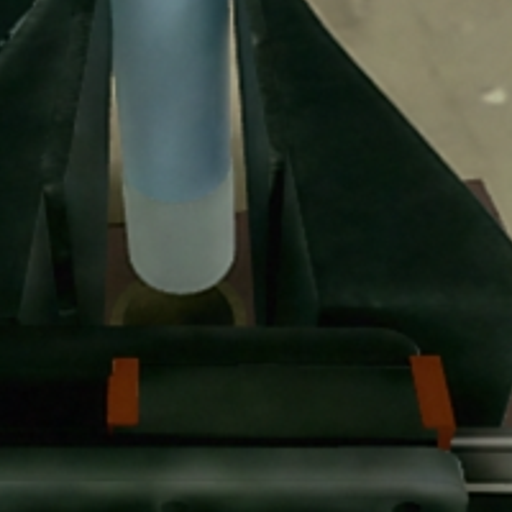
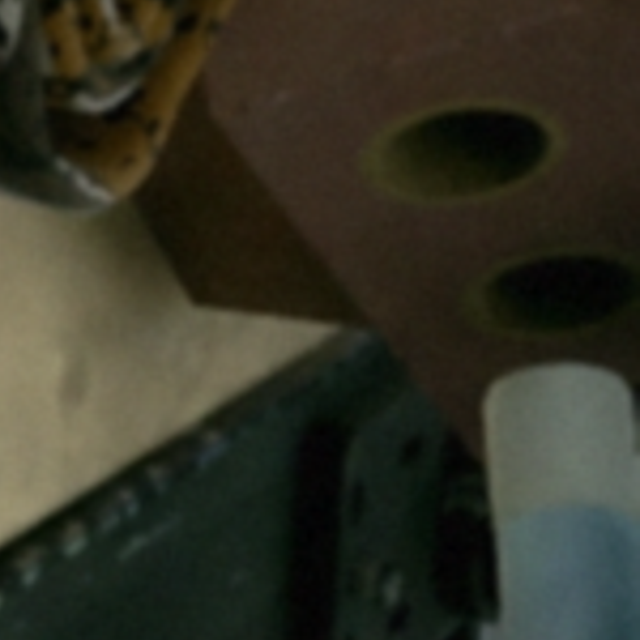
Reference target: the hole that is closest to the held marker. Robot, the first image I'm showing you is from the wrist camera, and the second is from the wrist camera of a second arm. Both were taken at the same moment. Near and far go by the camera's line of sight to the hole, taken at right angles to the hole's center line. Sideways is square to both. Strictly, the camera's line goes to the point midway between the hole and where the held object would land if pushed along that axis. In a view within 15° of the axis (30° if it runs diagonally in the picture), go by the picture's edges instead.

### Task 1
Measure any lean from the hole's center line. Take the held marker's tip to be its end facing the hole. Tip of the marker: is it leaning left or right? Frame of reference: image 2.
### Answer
Right.
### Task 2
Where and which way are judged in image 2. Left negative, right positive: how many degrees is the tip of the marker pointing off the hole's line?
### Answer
4°
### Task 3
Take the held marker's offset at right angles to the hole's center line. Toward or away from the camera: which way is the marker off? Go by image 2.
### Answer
Toward the camera
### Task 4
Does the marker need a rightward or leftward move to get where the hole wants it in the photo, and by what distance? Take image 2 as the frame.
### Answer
Rightward, 2.5 mm
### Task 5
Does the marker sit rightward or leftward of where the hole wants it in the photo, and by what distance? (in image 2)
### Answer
Leftward, 2.5 mm
